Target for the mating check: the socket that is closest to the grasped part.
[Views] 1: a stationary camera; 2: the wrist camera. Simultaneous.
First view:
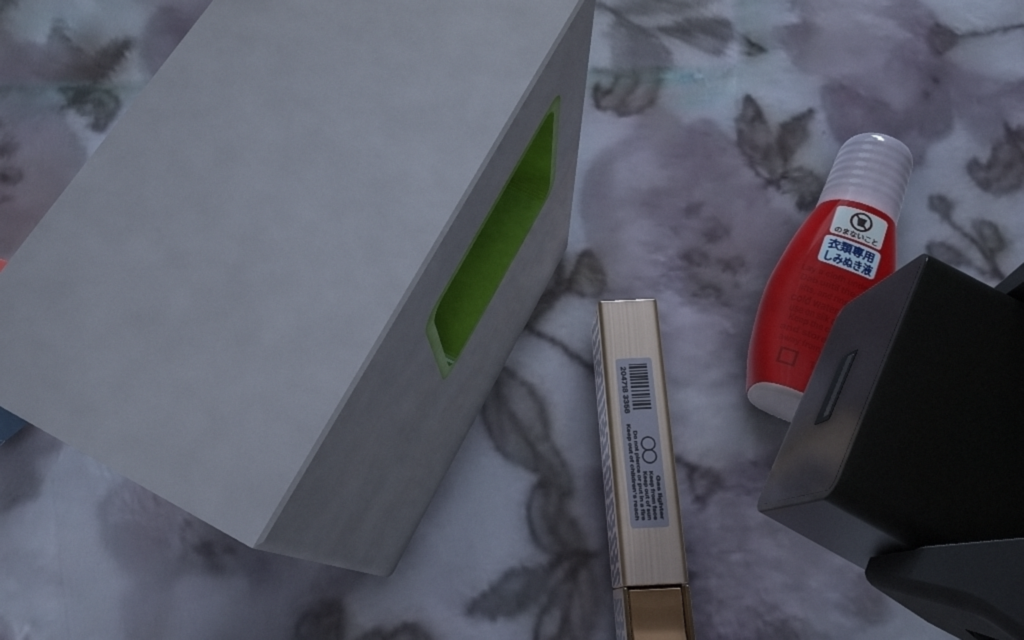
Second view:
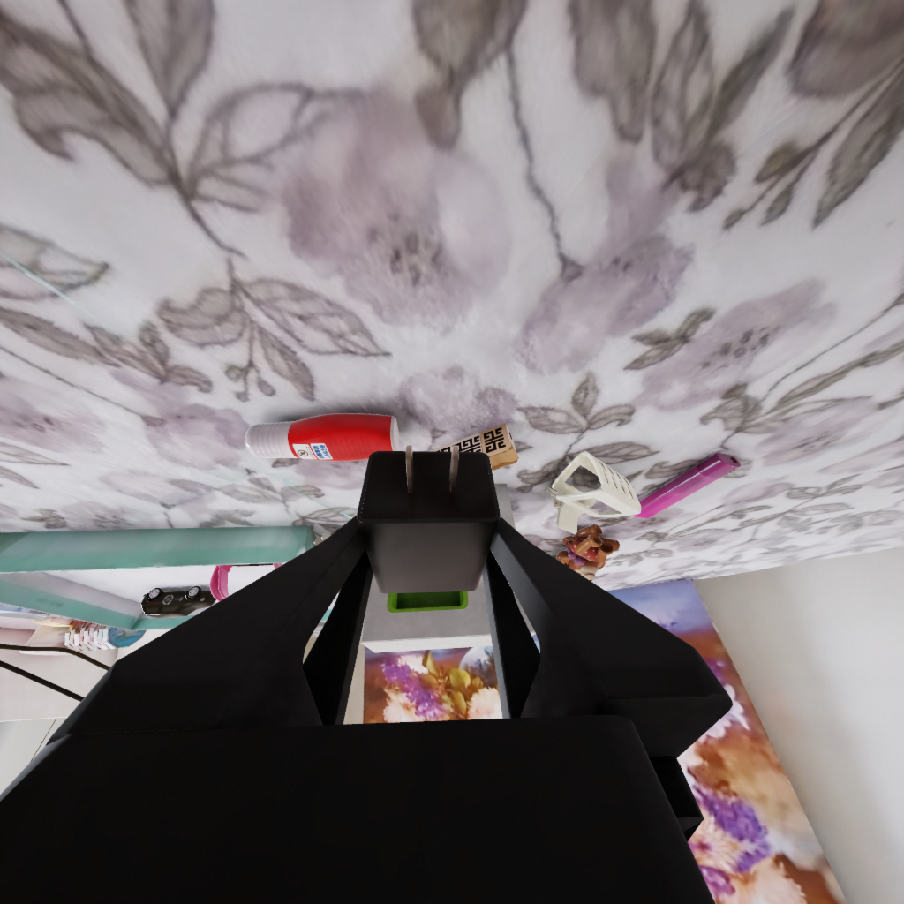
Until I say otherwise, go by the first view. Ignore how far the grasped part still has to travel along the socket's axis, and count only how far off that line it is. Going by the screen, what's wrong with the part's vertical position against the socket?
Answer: It's high
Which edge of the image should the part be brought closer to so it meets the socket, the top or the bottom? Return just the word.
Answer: bottom
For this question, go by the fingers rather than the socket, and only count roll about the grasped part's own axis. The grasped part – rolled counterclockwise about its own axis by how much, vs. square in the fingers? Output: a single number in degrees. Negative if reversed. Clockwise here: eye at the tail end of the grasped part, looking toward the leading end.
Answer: +1.1
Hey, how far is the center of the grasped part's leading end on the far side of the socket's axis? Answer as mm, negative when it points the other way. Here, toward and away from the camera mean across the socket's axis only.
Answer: -8
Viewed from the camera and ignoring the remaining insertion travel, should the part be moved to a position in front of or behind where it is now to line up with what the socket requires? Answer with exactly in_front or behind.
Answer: behind
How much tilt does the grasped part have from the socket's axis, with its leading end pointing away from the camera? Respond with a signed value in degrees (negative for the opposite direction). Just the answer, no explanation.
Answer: -5.1
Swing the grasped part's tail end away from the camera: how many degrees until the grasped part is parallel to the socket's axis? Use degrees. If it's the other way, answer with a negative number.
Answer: -5.1
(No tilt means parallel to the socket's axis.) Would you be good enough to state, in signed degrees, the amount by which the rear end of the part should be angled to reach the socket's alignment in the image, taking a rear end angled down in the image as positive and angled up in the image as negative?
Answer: -3.6°
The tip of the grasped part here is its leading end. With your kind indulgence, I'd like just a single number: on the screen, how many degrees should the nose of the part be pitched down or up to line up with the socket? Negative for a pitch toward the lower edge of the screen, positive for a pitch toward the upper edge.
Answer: -3.6°
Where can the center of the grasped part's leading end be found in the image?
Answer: (835, 386)
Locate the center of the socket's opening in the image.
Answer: (499, 244)
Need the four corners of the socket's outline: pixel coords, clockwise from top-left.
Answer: (554, 103), (549, 191), (449, 370), (432, 315)
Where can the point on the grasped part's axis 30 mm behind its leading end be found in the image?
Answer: (1014, 482)
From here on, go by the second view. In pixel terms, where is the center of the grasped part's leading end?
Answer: (428, 558)
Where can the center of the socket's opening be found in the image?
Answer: (427, 580)
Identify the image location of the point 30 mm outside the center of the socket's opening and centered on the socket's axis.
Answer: (426, 563)
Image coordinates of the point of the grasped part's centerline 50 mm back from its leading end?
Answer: (430, 486)
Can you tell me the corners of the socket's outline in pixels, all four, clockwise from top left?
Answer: (394, 557), (460, 554), (464, 605), (390, 609)
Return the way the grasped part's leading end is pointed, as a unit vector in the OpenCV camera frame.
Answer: [-0.06, 0.71, 0.70]
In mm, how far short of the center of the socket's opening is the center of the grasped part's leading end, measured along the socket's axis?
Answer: 59 mm
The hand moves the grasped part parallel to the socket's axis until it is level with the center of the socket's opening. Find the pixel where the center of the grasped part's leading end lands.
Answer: (430, 594)
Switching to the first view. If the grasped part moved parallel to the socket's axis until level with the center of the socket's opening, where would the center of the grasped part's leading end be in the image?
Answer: (494, 231)
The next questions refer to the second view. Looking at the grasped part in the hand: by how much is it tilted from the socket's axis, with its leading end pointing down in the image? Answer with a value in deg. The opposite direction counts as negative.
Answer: +6.2
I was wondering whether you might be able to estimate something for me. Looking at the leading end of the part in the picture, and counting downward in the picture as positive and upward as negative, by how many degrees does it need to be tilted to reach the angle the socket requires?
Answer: -6.2°
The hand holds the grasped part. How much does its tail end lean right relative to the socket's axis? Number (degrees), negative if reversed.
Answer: +1.0
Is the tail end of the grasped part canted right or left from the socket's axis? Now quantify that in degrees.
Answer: Right, 1.0 degrees
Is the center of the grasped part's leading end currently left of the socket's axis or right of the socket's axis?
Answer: Right
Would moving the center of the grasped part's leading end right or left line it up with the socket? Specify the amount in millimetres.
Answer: Left, 2 mm
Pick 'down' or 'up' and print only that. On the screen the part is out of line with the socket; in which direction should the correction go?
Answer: up
